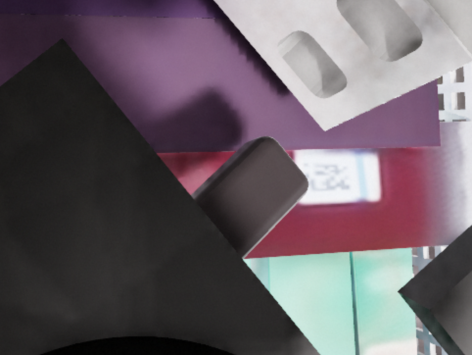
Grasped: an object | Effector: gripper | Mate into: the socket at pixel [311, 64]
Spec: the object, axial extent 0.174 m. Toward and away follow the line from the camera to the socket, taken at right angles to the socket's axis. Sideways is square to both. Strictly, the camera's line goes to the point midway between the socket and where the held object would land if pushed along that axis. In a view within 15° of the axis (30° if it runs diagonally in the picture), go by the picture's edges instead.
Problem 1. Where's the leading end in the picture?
(282, 160)
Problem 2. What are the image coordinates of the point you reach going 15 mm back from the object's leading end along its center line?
(253, 189)
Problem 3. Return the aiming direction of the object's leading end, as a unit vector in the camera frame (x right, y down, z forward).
[0.68, -0.57, 0.46]
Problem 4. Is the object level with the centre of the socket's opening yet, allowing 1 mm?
No
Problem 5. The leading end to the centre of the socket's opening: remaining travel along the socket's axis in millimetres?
23.0 mm
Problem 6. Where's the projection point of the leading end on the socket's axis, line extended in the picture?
(269, 105)
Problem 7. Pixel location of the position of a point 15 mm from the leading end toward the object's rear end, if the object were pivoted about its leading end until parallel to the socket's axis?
(255, 190)
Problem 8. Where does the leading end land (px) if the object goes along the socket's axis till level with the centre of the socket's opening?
(321, 118)
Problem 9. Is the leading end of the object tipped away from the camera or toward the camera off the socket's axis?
Toward
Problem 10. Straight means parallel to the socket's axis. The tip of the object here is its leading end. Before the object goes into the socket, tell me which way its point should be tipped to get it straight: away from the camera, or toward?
Away
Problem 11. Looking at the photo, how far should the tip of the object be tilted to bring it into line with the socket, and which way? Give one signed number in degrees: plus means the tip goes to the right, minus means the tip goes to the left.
-1.7°
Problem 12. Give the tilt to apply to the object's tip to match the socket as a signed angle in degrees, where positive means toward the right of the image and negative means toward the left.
-1.7°
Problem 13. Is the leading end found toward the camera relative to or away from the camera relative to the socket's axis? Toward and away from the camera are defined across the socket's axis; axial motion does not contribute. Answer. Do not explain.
Away
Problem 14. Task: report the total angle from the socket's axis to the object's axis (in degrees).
2.5
